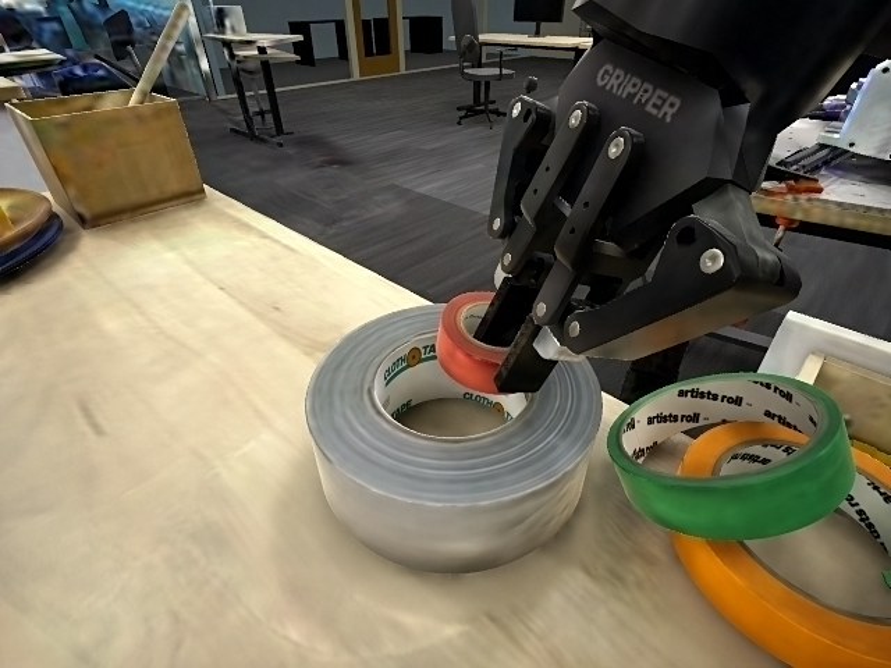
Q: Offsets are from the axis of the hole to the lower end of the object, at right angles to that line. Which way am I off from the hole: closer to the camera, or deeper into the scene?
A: Deeper into the scene.
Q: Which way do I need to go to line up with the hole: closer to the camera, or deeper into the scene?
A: Closer to the camera.
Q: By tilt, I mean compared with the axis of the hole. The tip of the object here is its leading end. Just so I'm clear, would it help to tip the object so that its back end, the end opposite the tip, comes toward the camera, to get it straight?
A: No
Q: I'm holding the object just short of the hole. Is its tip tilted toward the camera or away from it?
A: Away from the camera.
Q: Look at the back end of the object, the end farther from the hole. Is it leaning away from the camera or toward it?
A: Toward it
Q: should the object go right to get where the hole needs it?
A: no
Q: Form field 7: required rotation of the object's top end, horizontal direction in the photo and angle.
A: Left, 8°
